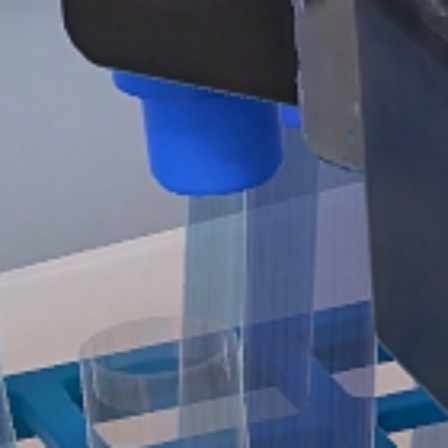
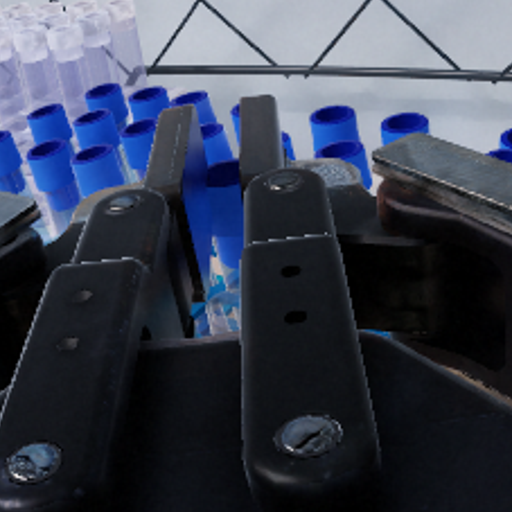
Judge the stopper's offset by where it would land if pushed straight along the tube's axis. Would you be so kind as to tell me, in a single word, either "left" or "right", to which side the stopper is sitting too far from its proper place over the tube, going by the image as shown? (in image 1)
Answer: right
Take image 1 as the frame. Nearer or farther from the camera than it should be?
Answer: farther
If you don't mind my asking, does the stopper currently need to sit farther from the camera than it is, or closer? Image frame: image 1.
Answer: closer
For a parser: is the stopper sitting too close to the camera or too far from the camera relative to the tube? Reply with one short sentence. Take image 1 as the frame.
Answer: It is too far from the camera.
